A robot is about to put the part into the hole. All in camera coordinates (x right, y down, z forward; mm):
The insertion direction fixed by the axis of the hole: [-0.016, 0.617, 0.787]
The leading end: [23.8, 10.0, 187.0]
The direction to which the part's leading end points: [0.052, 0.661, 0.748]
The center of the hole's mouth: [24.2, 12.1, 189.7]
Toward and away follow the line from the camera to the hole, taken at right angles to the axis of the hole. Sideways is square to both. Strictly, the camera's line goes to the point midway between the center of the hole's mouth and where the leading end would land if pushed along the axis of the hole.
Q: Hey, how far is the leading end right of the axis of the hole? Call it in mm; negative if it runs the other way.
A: -0.4
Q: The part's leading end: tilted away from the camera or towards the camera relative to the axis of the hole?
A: towards
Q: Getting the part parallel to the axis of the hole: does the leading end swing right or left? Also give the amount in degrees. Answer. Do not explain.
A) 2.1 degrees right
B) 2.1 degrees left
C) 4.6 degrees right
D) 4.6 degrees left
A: D
